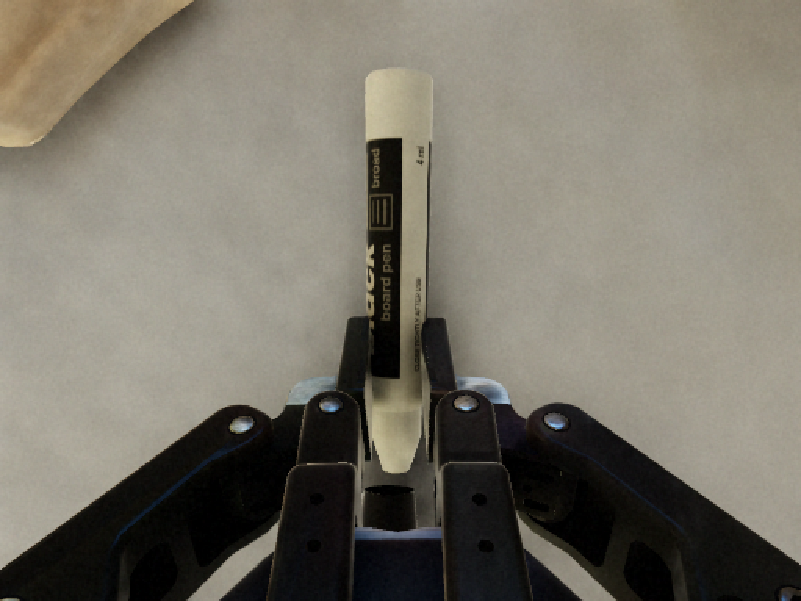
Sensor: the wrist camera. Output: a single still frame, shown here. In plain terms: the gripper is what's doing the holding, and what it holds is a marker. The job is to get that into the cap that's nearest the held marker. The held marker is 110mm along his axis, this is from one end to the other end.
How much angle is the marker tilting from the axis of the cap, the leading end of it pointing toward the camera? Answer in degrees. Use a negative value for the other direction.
-14

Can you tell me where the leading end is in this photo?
(396, 467)

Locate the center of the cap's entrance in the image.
(389, 490)

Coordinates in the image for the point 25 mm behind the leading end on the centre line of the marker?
(396, 383)

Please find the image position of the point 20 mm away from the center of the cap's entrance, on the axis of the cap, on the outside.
(390, 421)

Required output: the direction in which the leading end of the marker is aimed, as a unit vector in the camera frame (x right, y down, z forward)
[-0.01, 0.99, 0.10]

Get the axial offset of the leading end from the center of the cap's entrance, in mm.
6.8 mm

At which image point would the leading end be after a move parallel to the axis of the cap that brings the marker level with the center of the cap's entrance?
(395, 491)
